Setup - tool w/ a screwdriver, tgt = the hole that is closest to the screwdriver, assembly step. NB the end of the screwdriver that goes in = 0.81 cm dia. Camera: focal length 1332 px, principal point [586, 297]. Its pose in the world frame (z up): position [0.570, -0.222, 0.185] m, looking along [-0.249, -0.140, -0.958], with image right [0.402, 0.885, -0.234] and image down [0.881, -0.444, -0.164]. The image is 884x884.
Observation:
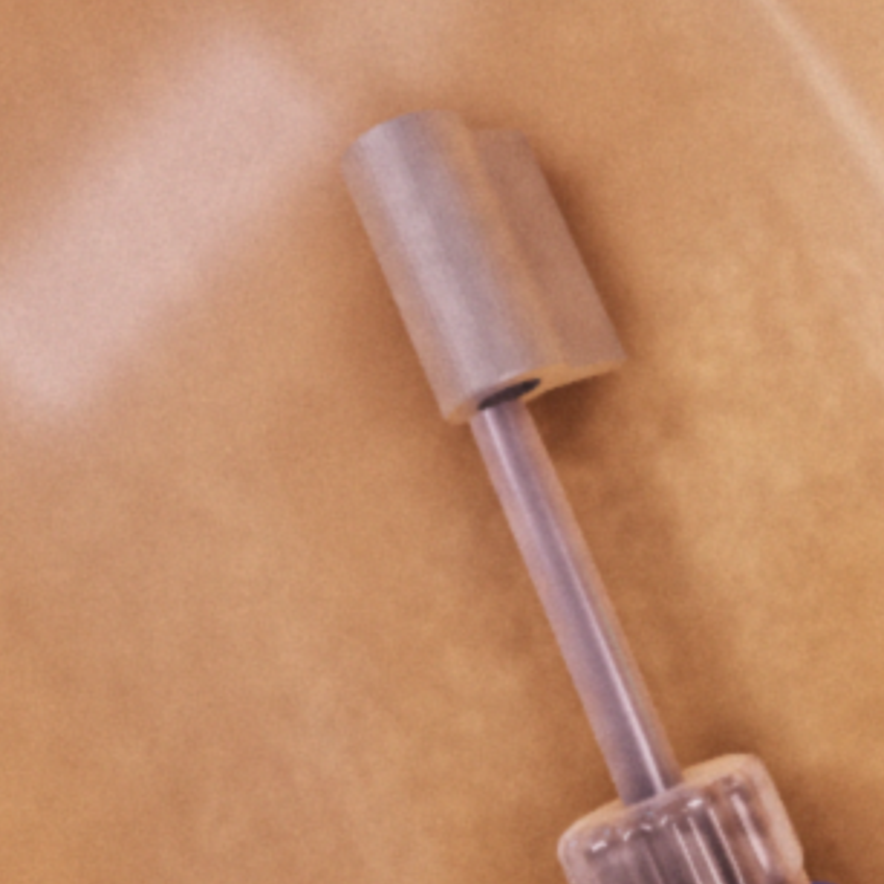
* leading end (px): [496, 411]
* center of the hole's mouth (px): [509, 394]
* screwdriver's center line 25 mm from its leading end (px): [570, 589]
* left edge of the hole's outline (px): [476, 408]
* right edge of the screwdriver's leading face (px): [523, 399]
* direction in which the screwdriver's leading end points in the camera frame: [-0.40, -0.88, 0.25]
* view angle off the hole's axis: 78°
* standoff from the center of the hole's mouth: 1 mm
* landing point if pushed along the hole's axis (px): [492, 402]

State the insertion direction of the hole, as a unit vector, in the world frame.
[-1.00, 0.00, 0.00]

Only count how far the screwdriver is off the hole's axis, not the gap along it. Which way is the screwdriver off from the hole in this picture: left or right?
left

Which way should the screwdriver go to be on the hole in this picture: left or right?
right

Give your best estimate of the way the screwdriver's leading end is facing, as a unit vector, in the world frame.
[-1.00, 0.01, 0.00]

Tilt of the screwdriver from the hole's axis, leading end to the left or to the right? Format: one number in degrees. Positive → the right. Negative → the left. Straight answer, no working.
0

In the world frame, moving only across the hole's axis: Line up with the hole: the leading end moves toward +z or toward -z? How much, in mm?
0 mm
